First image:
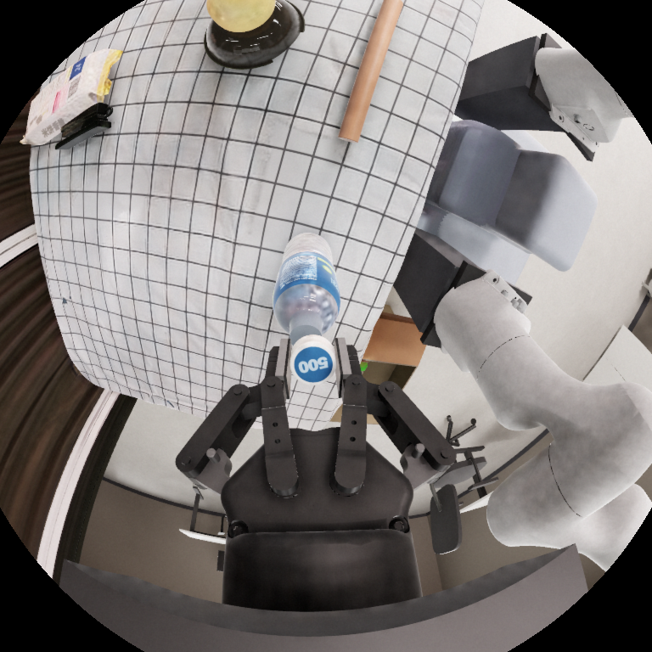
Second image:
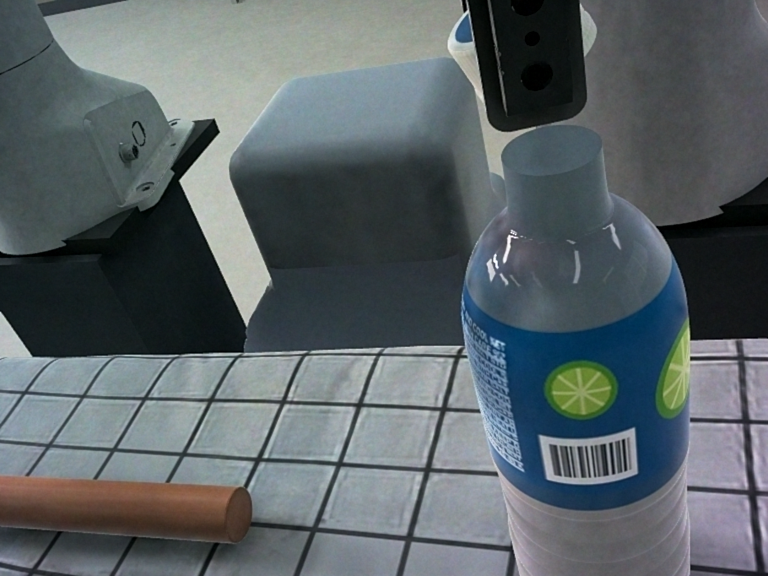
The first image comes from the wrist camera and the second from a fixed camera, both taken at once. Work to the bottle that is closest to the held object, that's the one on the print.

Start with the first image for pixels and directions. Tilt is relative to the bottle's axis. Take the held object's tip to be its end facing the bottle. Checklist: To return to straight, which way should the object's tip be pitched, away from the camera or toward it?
The tip should be pitched 23° toward the camera.
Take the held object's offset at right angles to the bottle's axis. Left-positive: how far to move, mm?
5 mm
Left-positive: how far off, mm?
-5 mm
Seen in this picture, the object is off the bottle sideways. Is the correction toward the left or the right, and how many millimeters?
Toward the left, 5 mm
